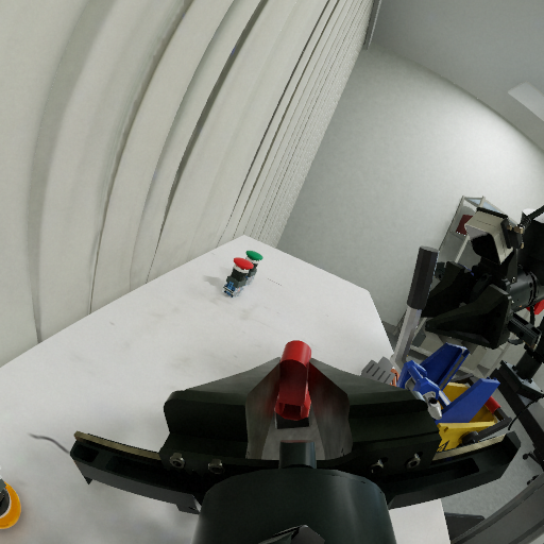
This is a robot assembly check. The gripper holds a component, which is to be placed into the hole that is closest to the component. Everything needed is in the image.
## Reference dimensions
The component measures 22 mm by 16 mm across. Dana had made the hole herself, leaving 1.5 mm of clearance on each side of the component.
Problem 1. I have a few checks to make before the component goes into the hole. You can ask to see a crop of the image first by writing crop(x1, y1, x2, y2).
crop(210, 320, 340, 450)
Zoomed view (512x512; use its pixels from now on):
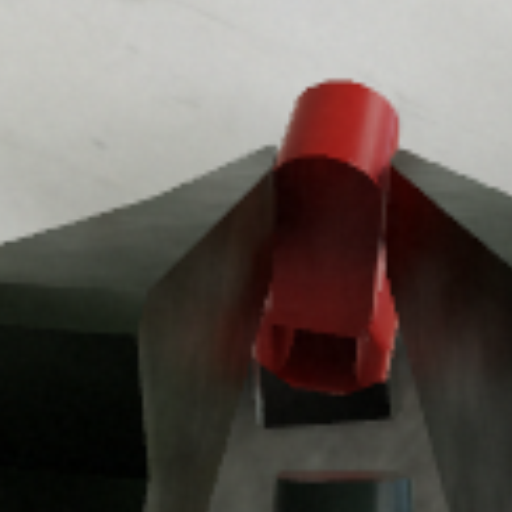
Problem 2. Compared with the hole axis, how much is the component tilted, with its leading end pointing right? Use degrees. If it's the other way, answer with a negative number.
-1.8
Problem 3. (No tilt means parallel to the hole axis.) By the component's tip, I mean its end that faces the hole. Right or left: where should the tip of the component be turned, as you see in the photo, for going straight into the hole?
right
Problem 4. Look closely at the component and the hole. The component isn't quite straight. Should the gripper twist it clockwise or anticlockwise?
anticlockwise
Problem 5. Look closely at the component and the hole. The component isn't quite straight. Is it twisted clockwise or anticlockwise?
clockwise
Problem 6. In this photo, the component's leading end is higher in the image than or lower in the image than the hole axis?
higher
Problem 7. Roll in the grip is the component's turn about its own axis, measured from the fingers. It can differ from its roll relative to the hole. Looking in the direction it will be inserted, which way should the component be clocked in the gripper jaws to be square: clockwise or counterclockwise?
Counterclockwise
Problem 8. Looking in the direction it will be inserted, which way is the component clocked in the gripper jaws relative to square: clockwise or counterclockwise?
Clockwise
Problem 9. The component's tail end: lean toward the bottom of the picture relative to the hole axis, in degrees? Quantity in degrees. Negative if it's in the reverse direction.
-22.6
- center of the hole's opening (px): [326, 372]
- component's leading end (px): [326, 358]
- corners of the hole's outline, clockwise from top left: [251, 327], [392, 316], [403, 417], [257, 429]
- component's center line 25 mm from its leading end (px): [331, 270]
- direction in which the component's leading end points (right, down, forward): [0.02, 0.89, 0.46]
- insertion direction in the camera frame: [0.06, 0.64, 0.76]
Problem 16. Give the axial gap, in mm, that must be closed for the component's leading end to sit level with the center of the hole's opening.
Can't tell exactly when looking along the axis: roughly 0 to 11 mm. A look from the side would help.
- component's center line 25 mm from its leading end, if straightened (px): [327, 325]
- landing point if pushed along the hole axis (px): [326, 361]
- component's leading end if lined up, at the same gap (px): [326, 369]
